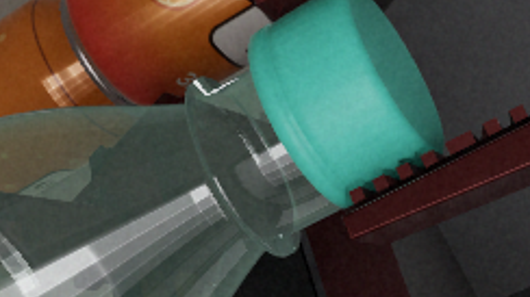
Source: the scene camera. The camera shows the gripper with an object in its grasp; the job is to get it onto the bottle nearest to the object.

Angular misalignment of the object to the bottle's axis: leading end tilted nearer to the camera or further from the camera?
further

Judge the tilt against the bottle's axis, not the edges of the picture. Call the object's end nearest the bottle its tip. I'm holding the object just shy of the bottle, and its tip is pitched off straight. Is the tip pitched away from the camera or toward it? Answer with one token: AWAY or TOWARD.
AWAY

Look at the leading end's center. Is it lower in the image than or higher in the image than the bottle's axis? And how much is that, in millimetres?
higher, 1.8 mm
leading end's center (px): (309, 119)
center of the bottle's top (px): (251, 163)
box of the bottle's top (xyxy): [192, 75, 302, 253]
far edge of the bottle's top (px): (275, 150)
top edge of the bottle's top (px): (202, 75)
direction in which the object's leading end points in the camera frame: [-0.82, 0.43, 0.38]
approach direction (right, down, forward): [-0.86, 0.43, 0.29]
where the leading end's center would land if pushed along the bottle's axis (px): (246, 154)
